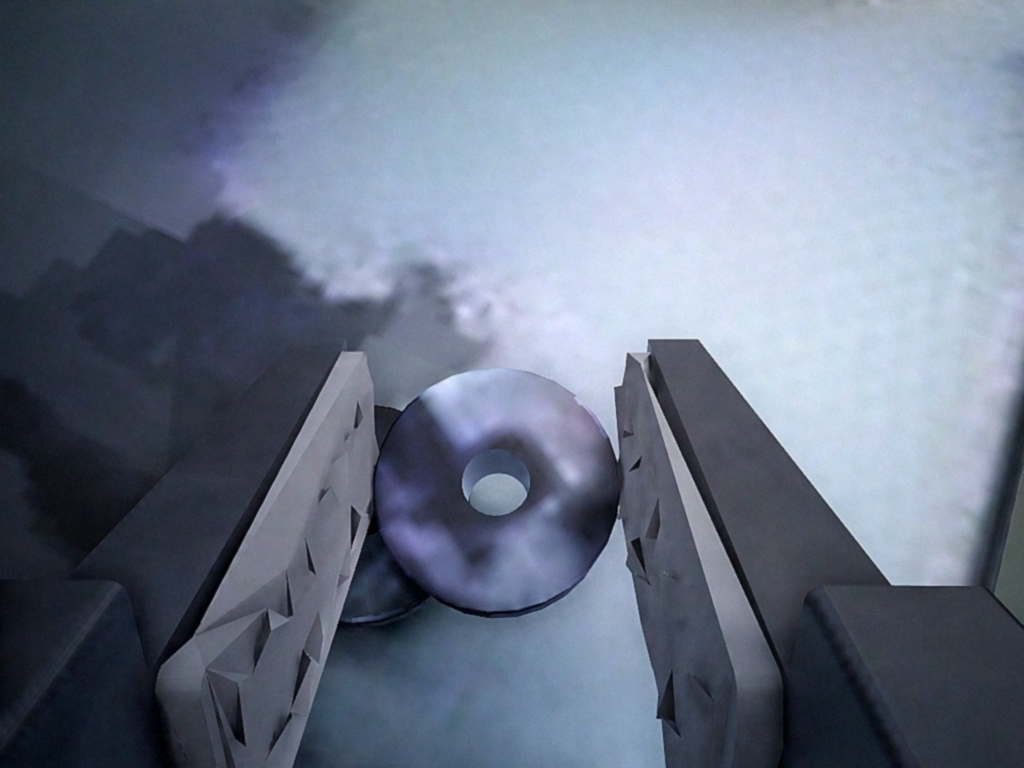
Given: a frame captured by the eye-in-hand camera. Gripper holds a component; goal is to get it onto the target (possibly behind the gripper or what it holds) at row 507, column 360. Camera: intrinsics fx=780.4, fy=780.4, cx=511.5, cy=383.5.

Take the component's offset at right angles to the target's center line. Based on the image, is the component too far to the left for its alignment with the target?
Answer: No
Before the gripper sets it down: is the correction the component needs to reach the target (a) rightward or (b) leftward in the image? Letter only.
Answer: b
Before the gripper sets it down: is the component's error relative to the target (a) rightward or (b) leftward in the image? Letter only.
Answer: a
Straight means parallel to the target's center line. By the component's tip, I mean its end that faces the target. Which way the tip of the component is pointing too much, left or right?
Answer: It points too much to the right.
